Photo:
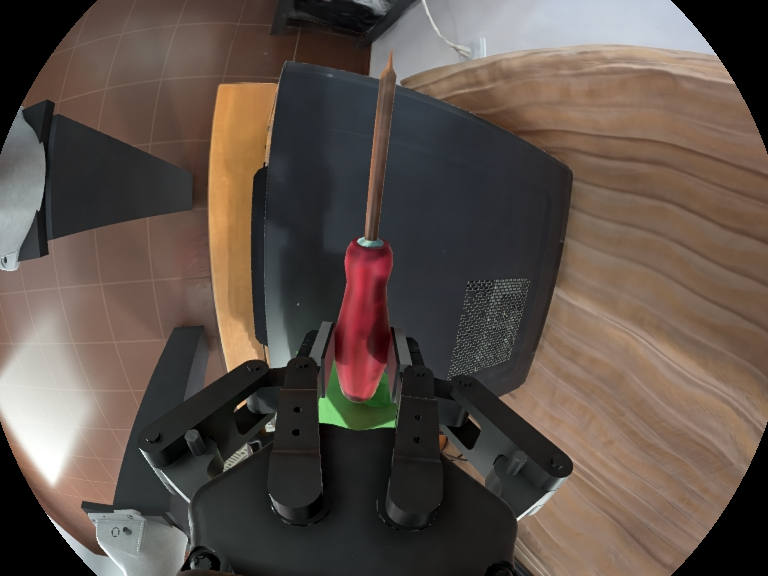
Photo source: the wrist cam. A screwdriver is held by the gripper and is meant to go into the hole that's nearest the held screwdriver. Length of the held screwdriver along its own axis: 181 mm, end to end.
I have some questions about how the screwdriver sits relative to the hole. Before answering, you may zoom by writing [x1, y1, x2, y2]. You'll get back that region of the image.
[260, 270, 490, 500]
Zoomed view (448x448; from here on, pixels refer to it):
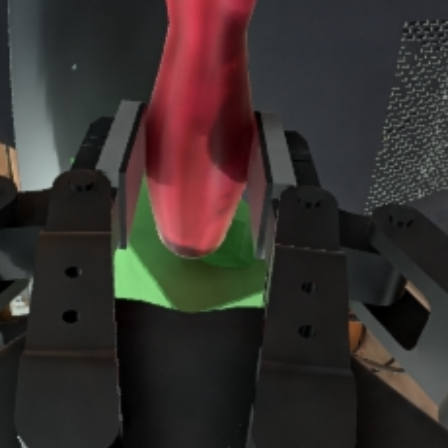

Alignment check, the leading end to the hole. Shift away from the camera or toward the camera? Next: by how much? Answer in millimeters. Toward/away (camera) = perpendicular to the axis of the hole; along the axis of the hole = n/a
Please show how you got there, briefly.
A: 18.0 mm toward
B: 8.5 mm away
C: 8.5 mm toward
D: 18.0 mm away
Leading end at (191, 240), hole at (226, 241)
Gap along the axis ≈ 4.8 mm
Pushed straight in, it lands at (189, 251)
Its miss has a component of 15.1 px toward the camera
Scale that way ≈ 1.78 px/mm
Offset = 15.1 / 1.78 = 8.5 mm
Answer: B

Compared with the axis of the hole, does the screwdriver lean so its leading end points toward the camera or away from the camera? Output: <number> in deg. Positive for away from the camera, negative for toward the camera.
14
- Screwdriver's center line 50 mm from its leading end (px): (200, 120)
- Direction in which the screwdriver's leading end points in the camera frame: [-0.11, 0.87, 0.48]
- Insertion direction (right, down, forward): [-0.13, 0.96, 0.26]
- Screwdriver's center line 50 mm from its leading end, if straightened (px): (206, 99)
